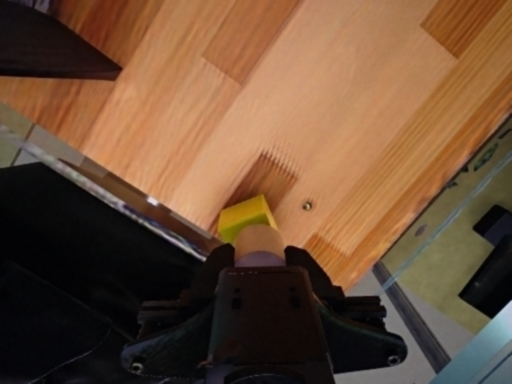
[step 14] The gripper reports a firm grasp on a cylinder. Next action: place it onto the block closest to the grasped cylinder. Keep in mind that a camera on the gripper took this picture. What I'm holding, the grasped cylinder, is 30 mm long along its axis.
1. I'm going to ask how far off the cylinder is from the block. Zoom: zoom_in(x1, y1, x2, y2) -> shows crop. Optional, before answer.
zoom_in(190, 180, 340, 330)
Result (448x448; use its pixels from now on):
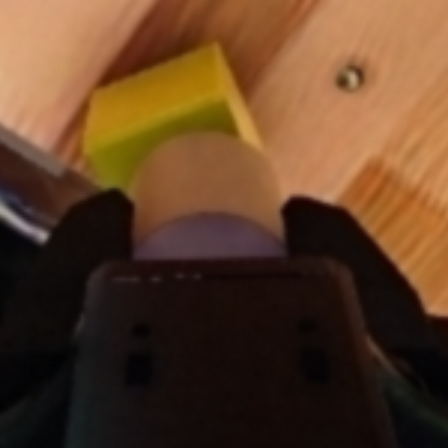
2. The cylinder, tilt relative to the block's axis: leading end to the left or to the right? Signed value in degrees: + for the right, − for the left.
1
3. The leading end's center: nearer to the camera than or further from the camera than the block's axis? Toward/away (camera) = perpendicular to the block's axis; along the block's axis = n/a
Further
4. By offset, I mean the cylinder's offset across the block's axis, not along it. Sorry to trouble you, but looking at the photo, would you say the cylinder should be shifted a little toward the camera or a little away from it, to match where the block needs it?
toward
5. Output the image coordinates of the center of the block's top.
(179, 180)
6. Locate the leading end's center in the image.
(205, 199)
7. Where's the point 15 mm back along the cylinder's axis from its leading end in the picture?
(207, 242)
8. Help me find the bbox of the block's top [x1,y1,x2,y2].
[79, 91, 276, 265]
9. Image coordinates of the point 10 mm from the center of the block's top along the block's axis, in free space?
(179, 205)
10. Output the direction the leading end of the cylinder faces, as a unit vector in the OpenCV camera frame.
[-0.01, -0.35, 0.94]
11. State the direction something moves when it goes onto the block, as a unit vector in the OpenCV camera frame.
[-0.02, -0.32, 0.95]
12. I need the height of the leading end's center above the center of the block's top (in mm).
6.0 mm
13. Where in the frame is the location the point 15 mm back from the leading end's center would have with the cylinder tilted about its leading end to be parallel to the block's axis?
(208, 239)
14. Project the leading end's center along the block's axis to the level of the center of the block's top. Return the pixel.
(204, 185)
